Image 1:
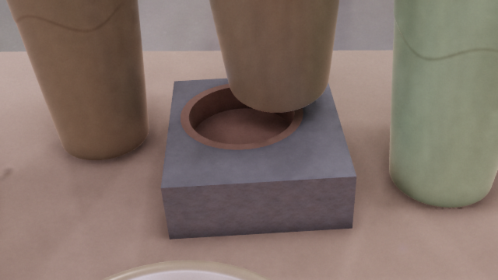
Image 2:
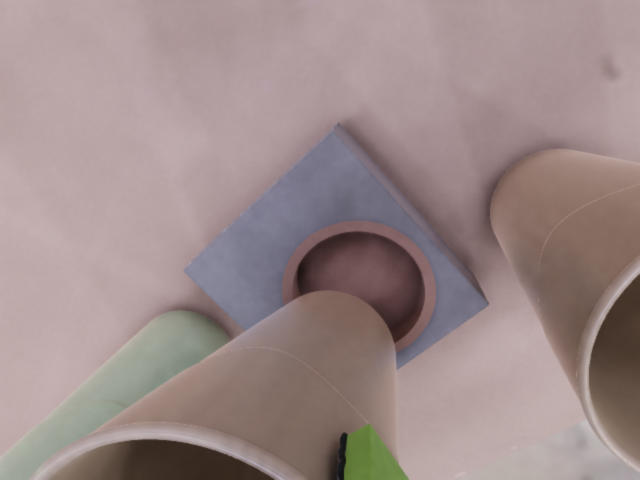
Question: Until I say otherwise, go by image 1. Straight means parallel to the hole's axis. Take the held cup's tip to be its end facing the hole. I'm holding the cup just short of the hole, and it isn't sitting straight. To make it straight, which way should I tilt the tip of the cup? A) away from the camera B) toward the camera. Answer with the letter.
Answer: B
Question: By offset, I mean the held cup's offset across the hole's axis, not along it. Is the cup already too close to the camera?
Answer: No
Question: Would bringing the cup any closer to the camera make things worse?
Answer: No
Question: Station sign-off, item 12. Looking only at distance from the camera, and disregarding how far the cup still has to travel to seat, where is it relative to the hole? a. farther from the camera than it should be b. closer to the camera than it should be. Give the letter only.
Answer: a
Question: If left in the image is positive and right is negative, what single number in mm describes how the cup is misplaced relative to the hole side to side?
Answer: -25.5 mm
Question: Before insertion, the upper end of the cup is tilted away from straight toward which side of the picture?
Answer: Left
